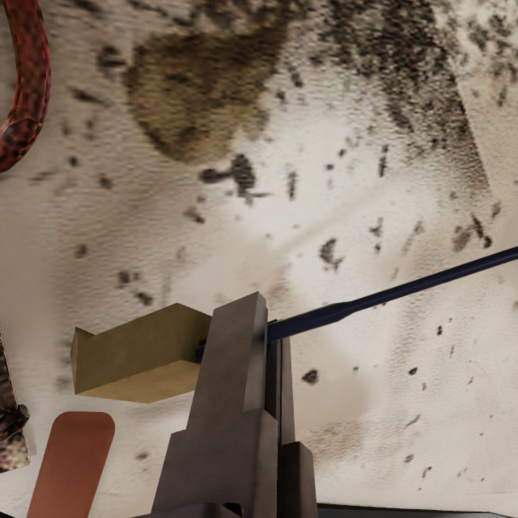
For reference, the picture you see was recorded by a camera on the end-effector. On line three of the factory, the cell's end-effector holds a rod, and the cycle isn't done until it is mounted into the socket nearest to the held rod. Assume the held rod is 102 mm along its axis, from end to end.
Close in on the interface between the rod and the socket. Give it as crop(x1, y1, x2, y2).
crop(150, 310, 250, 410)
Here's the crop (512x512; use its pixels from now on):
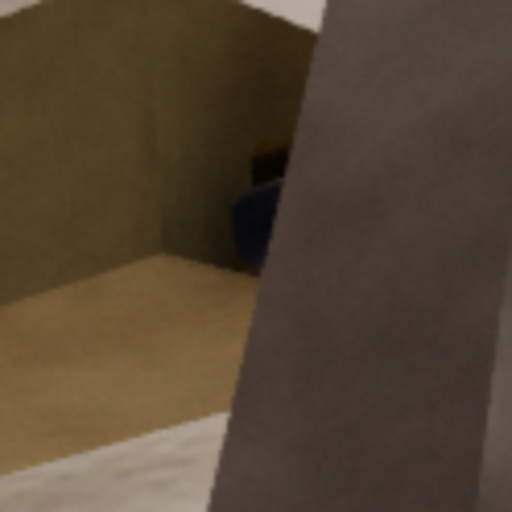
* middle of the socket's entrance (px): x=281, y=185
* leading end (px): x=257, y=231
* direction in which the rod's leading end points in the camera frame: [-0.84, 0.34, 0.42]
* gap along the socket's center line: 0.7 mm
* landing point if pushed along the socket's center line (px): x=248, y=234

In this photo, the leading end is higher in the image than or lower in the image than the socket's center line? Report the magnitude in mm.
2.3 mm lower

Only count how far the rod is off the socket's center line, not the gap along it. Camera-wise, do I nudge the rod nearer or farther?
farther

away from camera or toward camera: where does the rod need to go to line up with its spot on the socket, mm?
away from camera, 4.9 mm
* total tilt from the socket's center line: 0°
